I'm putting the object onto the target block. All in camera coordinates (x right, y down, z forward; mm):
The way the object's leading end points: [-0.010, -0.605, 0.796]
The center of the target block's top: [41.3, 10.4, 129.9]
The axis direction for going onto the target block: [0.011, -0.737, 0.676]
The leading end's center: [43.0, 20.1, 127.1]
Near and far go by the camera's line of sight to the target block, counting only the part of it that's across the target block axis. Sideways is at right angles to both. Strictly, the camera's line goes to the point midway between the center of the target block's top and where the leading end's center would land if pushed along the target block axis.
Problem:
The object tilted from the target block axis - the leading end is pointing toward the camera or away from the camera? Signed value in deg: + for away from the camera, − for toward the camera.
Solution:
9
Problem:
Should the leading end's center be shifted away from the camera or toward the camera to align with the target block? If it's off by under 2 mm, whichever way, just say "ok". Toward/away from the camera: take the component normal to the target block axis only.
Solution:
toward
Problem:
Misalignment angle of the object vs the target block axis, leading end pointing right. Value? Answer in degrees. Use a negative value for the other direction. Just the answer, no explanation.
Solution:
-5
